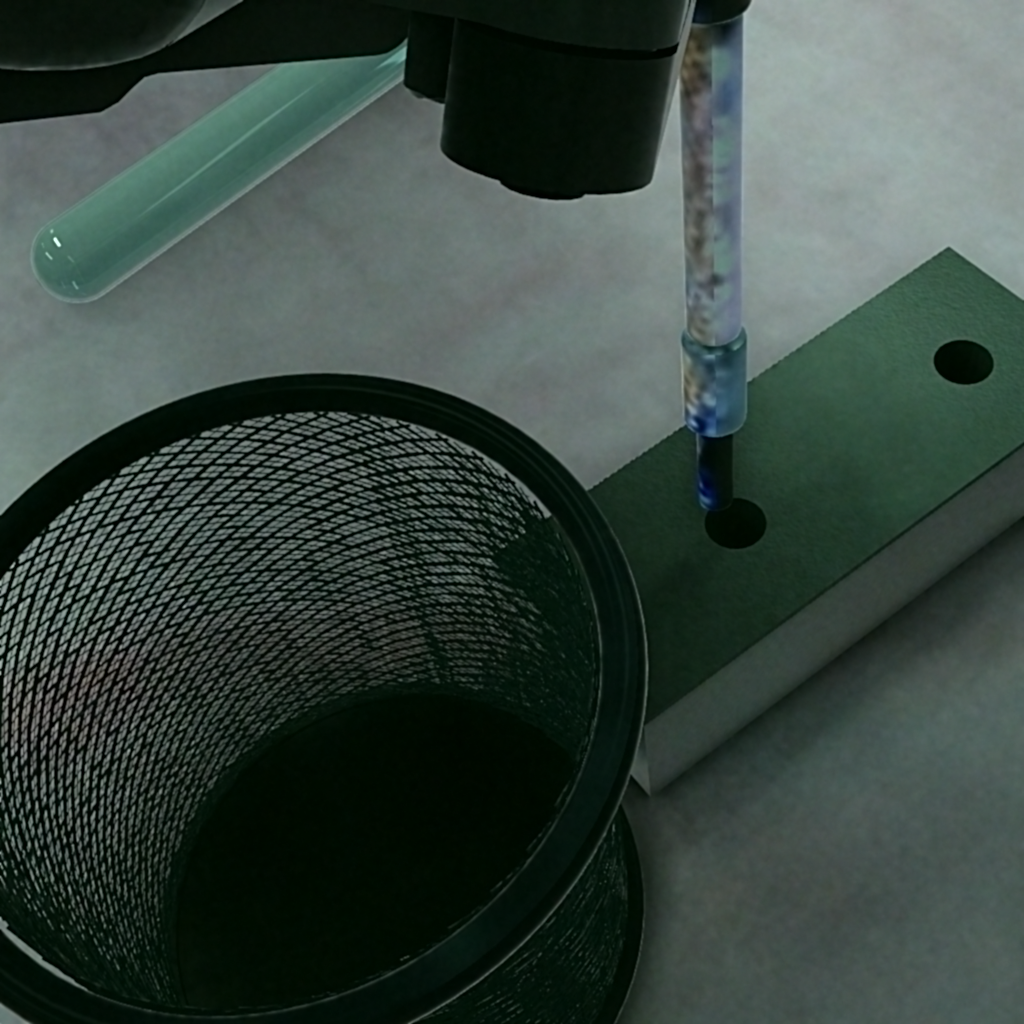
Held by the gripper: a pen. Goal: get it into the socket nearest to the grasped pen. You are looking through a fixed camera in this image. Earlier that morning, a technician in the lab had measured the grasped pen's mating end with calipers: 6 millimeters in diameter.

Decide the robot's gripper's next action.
Tilt the pen's back end 10 degrees closer to the camera, pivoting on its leading end. Shift the pen 3 mm right. Then push it straight in.
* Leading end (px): (715, 501)
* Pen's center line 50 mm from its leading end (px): (713, 264)
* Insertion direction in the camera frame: [0.12, 0.56, 0.82]
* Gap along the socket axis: 7 mm
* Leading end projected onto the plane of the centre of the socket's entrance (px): (715, 525)
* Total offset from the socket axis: 3 mm
